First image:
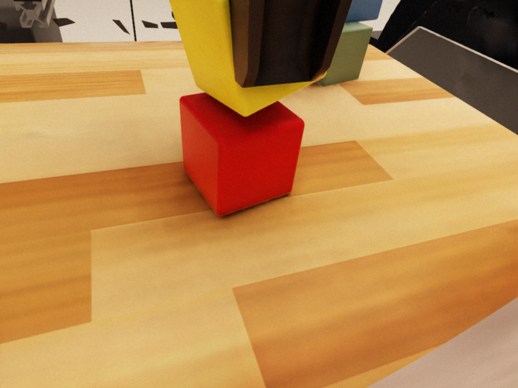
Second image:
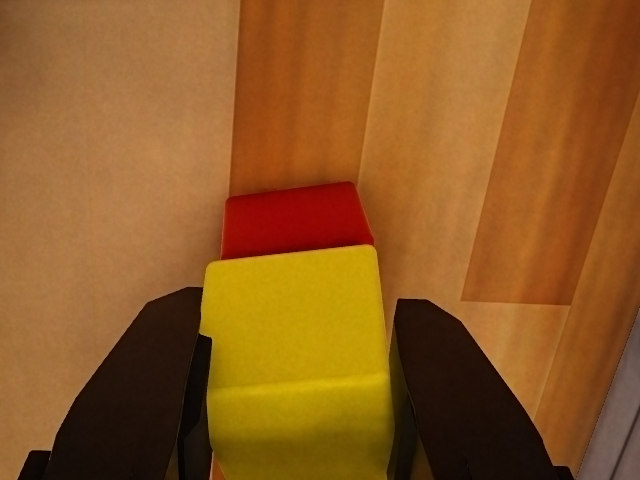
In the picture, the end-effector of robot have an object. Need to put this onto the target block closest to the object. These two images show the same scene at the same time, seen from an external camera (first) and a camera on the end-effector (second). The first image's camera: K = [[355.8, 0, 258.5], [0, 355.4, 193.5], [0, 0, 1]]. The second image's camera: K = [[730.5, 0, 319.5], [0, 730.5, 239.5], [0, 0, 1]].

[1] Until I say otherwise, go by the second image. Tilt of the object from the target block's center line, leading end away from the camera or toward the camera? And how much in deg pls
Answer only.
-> Toward, 14°
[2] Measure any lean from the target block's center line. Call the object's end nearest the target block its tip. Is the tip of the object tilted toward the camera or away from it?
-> toward
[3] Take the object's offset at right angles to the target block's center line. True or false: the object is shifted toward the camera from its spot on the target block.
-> True
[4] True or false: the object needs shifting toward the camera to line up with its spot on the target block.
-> False
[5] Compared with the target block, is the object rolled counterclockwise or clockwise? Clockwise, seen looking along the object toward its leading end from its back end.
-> Counterclockwise
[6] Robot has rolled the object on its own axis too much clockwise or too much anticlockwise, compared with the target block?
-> anticlockwise
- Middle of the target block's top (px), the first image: x=241, y=107
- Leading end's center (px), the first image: x=258, y=82
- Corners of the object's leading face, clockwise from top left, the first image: x=195, y=88, x=268, y=54, x=328, y=77, x=245, y=120
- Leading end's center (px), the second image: x=302, y=305
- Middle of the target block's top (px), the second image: x=305, y=312
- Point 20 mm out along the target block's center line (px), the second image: x=315, y=375
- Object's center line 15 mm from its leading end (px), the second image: x=302, y=370
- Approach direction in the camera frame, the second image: [-0.10, -0.47, 0.88]
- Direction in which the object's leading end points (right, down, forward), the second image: [-0.02, -0.68, 0.73]
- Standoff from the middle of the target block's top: 6.7 mm
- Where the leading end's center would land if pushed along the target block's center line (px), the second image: x=299, y=286
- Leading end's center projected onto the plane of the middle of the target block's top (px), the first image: x=256, y=103
